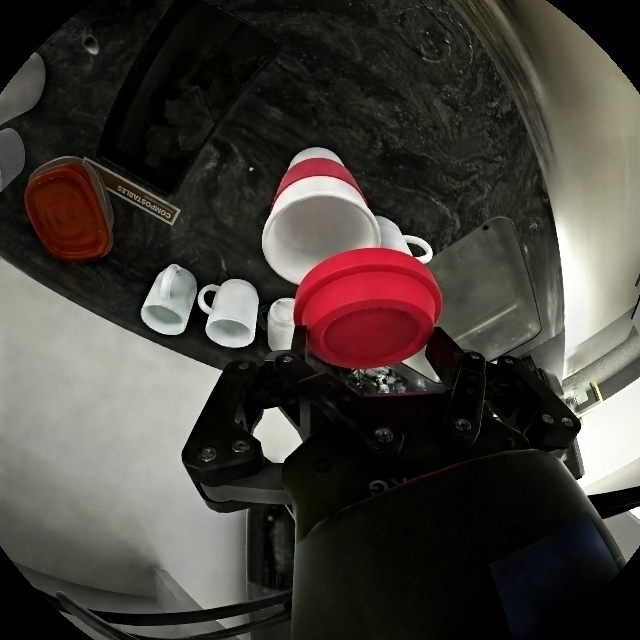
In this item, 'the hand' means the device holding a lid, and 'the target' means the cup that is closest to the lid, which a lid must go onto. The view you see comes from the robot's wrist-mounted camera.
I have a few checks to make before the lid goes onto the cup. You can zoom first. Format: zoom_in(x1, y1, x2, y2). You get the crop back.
zoom_in(220, 170, 490, 440)
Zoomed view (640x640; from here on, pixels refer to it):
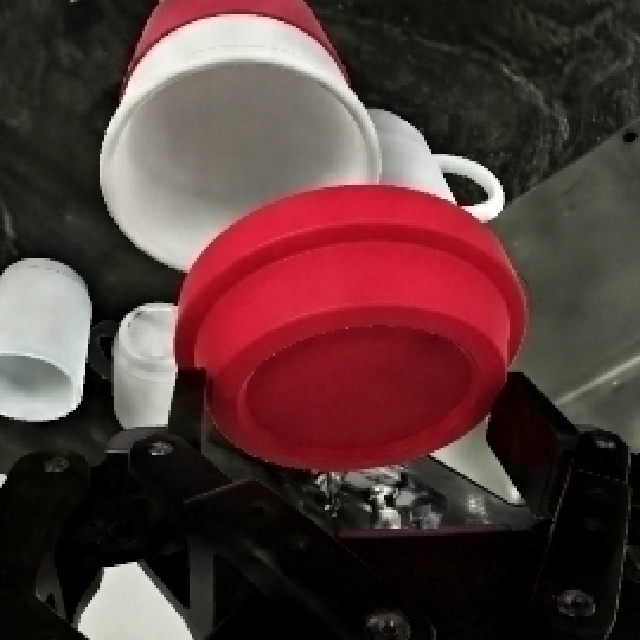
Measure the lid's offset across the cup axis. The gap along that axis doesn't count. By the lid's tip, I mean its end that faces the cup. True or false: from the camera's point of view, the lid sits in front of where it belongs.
False
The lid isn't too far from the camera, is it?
Yes, it is.
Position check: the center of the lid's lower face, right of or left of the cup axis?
Right
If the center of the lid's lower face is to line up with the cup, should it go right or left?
Left
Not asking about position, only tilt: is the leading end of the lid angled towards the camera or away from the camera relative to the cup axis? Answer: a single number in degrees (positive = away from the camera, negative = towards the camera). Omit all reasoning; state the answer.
-1
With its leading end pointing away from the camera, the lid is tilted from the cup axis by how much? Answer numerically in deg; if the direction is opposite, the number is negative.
-1
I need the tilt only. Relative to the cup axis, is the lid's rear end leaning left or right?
Left
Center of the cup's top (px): (241, 182)
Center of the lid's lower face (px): (348, 316)
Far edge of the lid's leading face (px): (351, 405)
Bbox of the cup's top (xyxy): [99, 54, 380, 281]
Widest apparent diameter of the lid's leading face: 334 px
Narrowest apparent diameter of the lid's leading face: 221 px
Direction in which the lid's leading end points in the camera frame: [0.00, -0.80, 0.60]
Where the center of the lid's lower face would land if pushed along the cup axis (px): (325, 209)
